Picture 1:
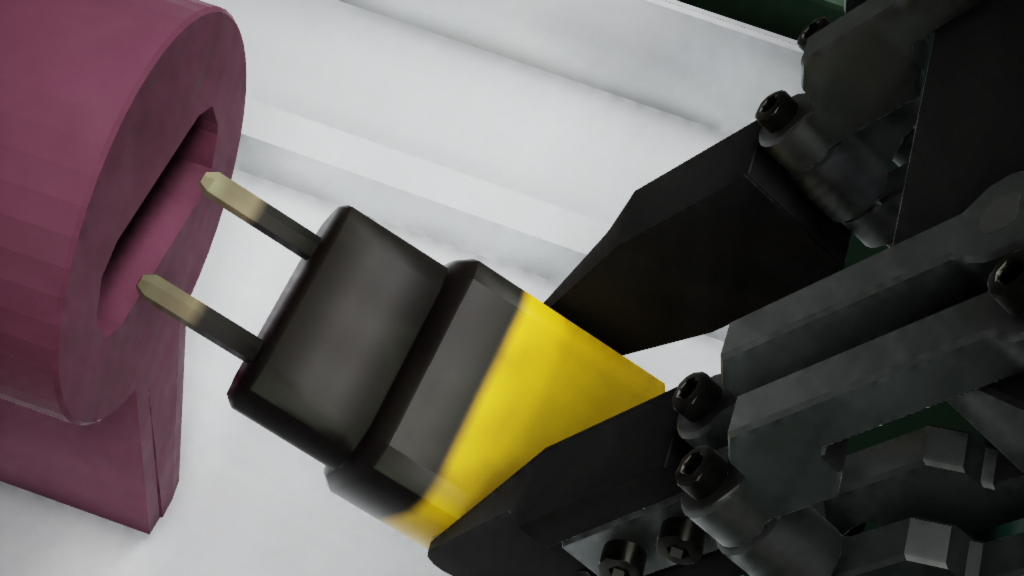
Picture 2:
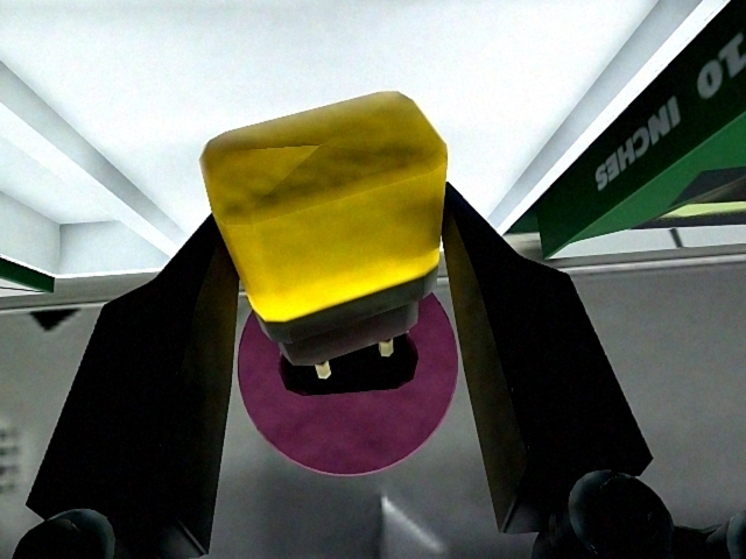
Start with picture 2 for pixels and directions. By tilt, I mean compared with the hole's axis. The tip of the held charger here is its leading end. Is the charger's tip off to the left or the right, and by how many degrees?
The right, 4°

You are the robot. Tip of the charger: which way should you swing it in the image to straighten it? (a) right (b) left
b

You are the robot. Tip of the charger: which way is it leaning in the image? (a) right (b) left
a

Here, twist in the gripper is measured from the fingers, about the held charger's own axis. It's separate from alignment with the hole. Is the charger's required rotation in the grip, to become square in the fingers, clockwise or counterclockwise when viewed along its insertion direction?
Clockwise

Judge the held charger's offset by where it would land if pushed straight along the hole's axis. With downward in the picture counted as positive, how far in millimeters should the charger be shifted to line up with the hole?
-1.3 mm

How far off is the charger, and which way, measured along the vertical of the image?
1.3 mm toward the bottom

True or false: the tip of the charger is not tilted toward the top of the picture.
True

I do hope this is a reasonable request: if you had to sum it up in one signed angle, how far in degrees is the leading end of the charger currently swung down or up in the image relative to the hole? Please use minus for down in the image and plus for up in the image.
-24°

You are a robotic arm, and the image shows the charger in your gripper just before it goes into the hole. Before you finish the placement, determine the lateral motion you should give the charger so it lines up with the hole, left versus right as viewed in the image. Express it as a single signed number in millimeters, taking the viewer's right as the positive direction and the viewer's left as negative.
-2.2 mm
